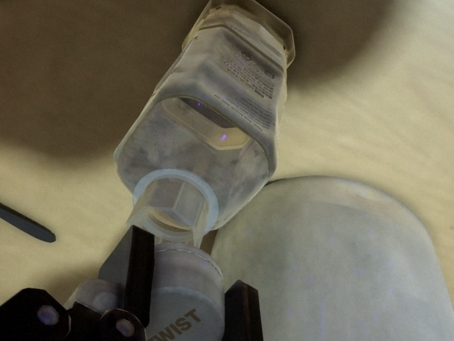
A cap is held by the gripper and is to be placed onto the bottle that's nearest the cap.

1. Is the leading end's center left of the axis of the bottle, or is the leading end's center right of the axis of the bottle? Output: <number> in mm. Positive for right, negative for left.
9
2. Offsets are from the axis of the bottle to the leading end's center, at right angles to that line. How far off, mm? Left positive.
-9 mm
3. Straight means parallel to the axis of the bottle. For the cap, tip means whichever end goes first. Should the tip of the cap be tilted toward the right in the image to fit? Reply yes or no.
yes
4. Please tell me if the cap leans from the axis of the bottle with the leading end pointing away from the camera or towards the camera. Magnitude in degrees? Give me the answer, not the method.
7° away
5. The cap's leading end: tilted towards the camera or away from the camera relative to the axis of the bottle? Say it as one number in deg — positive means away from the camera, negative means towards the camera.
7
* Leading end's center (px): (172, 285)
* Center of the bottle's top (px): (162, 237)
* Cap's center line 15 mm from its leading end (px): (172, 316)
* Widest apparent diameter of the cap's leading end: 102 px
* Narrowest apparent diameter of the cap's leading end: 82 px
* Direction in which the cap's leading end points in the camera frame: [-0.02, -0.46, 0.89]
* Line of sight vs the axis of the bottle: 38°
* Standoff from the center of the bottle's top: 23 mm
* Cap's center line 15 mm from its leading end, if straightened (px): (161, 317)
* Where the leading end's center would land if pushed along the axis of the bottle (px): (186, 243)
